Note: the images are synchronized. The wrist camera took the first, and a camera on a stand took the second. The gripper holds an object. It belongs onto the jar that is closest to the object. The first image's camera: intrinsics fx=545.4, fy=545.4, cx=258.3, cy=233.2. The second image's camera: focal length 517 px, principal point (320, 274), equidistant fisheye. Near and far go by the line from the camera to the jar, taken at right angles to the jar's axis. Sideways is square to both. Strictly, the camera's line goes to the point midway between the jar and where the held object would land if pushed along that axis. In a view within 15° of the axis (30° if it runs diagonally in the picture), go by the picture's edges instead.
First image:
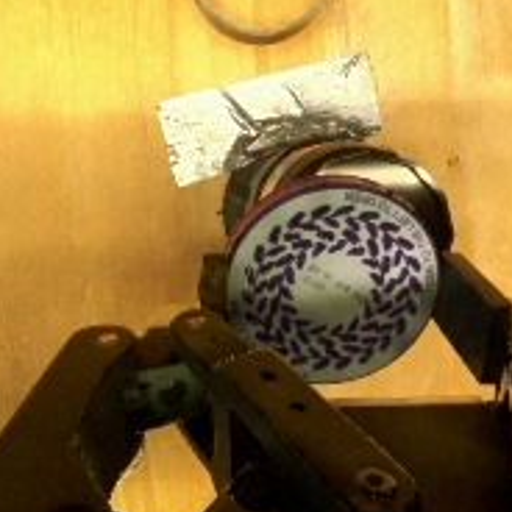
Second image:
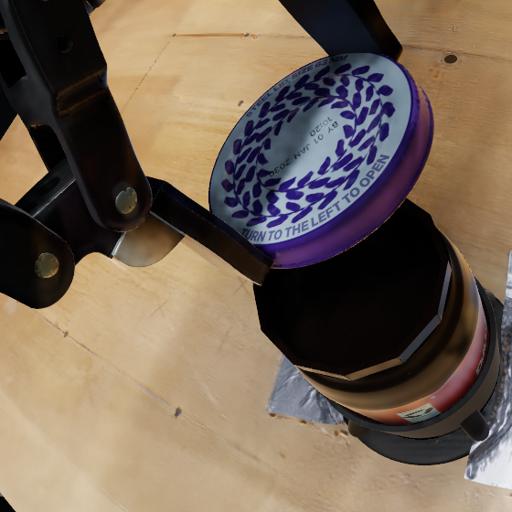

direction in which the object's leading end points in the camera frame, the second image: [0.54, 0.43, 0.73]
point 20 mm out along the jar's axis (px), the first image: (388, 243)
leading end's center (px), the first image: (327, 278)
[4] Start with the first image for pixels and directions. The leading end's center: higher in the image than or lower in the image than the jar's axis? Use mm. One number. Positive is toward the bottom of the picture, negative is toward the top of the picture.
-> 10.1
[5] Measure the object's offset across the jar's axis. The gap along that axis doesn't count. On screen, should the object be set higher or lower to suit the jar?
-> higher
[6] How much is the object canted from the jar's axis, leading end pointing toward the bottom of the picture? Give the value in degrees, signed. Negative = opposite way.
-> -13
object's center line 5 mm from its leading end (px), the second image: (310, 147)
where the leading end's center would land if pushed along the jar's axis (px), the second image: (349, 204)
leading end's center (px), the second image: (320, 158)
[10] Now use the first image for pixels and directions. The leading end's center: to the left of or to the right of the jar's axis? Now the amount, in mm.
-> 20.6 mm left
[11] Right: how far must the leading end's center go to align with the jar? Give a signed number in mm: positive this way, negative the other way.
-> 20.6
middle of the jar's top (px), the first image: (371, 236)
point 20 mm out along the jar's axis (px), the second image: (320, 244)
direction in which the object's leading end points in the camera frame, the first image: [-0.07, -0.33, 0.94]
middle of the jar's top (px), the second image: (344, 273)
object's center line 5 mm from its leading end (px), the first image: (330, 285)
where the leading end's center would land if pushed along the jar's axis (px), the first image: (313, 264)
